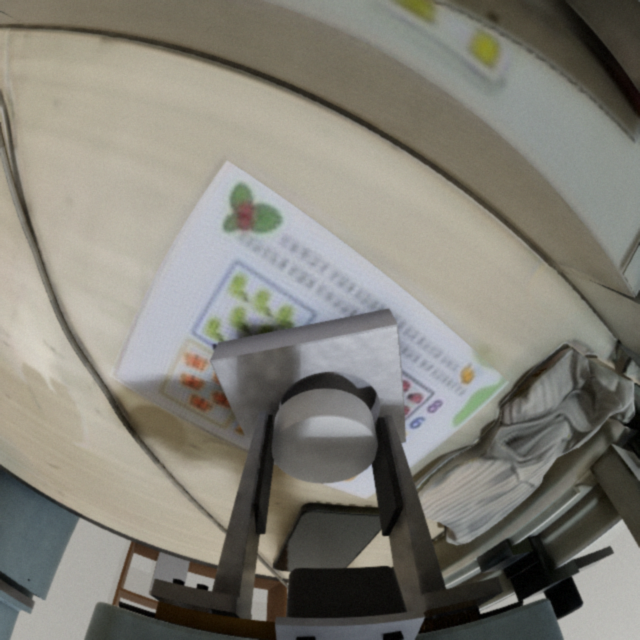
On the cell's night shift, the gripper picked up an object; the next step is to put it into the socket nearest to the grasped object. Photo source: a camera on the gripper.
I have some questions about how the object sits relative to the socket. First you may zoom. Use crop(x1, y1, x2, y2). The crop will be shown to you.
crop(230, 280, 450, 500)
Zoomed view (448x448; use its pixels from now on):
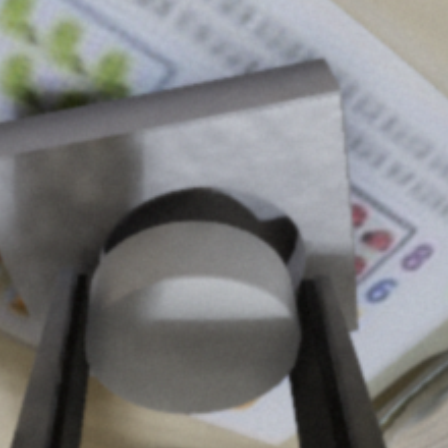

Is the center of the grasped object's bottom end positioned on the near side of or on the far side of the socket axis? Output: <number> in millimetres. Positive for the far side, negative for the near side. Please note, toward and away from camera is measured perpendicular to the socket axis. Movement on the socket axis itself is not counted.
5

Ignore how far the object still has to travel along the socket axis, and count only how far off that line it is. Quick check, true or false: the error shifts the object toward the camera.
False

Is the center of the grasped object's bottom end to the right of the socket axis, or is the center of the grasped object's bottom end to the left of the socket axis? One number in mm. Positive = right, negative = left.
-4

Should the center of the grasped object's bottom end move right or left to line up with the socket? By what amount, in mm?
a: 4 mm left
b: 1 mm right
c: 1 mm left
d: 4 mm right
d
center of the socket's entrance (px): (203, 270)
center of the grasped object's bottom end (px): (191, 298)
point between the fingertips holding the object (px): (193, 316)
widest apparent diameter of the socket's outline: 207 px
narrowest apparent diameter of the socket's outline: 150 px
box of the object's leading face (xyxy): [91, 221, 290, 361]
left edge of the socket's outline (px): (100, 277)
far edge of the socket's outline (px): (208, 337)
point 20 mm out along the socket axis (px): (208, 325)
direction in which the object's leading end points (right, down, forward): [-0.02, -0.44, 0.90]
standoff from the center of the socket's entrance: 5 mm
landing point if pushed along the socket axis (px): (190, 284)
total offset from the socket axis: 6 mm
